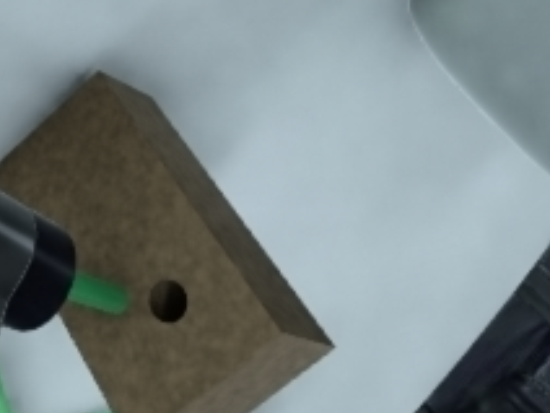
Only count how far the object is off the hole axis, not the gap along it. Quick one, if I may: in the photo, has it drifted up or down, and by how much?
Down, 3.2 mm
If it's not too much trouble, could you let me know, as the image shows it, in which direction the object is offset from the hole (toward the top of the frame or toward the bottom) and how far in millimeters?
Toward the bottom of the frame, 3.2 mm
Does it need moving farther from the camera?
No.
